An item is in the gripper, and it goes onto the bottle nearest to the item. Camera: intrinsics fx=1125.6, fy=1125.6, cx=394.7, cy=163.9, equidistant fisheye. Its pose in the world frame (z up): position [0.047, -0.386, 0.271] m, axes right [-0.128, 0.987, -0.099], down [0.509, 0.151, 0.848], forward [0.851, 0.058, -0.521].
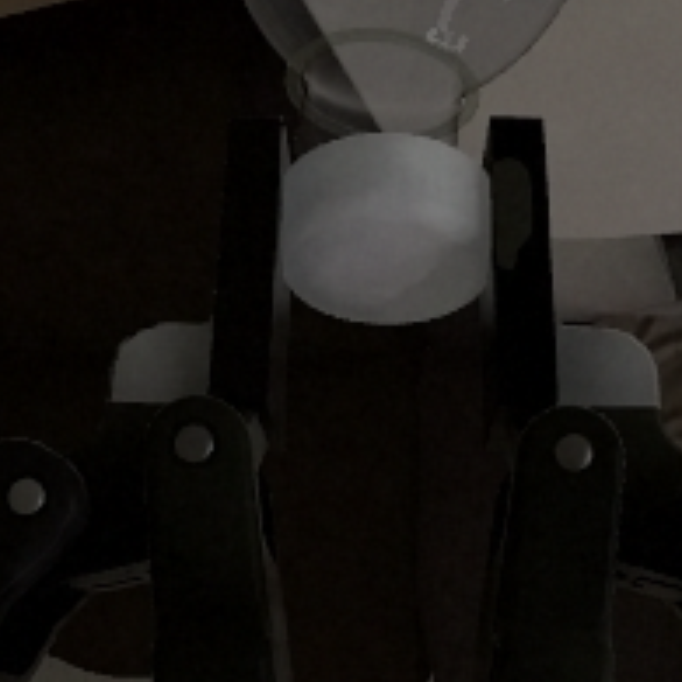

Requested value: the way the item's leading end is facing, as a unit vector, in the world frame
[0.12, -0.07, -0.99]
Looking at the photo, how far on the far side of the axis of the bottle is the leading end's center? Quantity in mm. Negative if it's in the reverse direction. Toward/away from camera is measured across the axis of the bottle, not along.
-3
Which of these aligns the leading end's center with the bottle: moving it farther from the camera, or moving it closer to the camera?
Farther
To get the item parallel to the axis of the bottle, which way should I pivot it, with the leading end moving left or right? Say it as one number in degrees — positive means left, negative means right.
-5
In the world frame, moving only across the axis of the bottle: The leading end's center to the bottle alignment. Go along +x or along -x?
+x
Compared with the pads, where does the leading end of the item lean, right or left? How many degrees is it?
0 deg
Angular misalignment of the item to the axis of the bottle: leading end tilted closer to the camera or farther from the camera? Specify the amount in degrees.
7 deg farther
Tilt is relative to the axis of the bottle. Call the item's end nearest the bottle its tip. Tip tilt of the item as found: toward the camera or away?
As found, the tip is tilted 7° away from the camera.
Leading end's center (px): (387, 199)
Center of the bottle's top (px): (374, 152)
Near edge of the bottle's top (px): (379, 106)
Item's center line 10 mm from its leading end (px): (385, 263)
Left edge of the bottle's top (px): (292, 142)
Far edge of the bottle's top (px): (369, 193)
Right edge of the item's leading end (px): (494, 205)
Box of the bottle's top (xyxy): [292, 106, 455, 193]
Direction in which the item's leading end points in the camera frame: [0.01, -0.79, 0.61]
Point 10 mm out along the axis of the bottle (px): (366, 216)
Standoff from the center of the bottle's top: 9 mm
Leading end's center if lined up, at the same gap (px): (367, 208)
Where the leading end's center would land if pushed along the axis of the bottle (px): (393, 143)
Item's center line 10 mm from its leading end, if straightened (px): (379, 267)
